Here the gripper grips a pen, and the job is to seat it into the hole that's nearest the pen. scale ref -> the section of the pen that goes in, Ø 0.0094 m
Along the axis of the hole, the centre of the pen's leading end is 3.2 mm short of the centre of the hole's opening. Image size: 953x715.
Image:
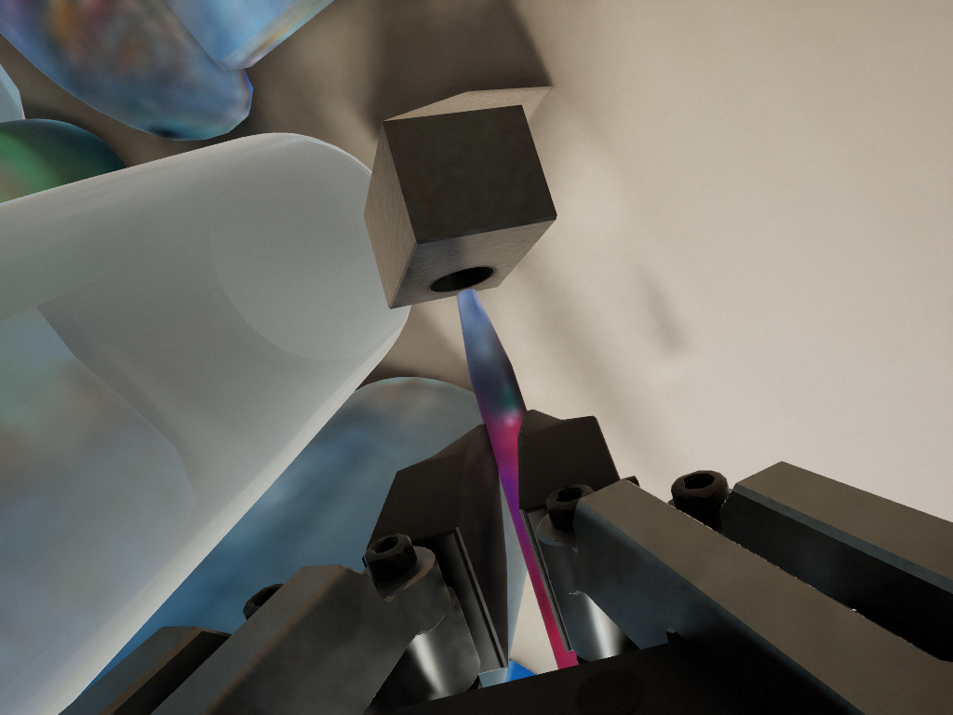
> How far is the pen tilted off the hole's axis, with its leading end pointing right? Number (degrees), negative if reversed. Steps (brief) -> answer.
Leading end at (465, 292)
30 mm back along its center line: (507, 423)
If it were straight, that would be at (504, 425)
The difference has a component of 2.9 px right
At about 4.75 px/mm, that's 2.9 / 4.75 = 0.6 mm
Its tail end leans asin(0.6 / 30) = 1° that way, so its leading end points left
Answer: -1
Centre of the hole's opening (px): (461, 279)
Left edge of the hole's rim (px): (430, 289)
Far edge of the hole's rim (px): (464, 288)
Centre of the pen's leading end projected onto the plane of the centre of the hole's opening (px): (462, 279)
